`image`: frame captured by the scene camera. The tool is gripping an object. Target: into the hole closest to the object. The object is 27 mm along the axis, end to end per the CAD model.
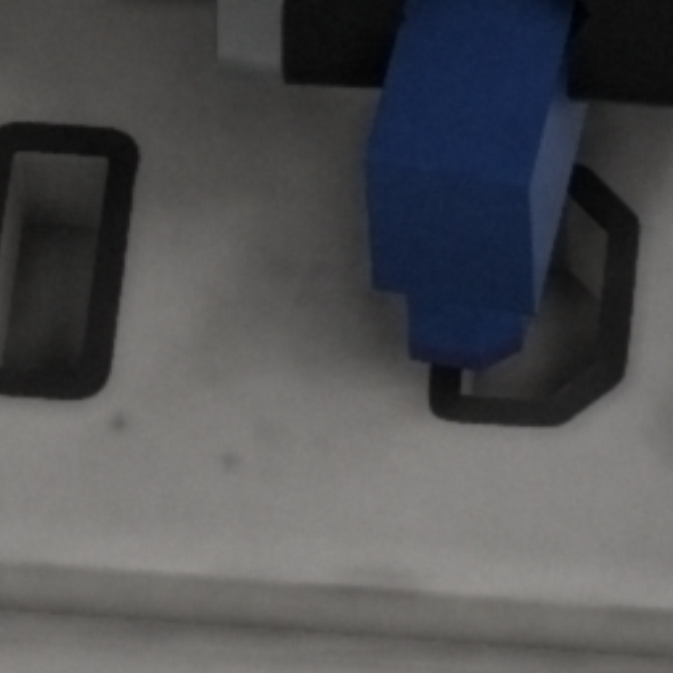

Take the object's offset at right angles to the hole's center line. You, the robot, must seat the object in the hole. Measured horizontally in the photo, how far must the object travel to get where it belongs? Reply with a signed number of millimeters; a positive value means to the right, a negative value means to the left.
+3.5 mm
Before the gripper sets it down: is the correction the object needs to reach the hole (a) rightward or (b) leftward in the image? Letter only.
a
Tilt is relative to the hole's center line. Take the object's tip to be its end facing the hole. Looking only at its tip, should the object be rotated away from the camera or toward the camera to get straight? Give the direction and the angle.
Away from the camera, 4°
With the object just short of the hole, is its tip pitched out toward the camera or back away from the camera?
Out toward the camera
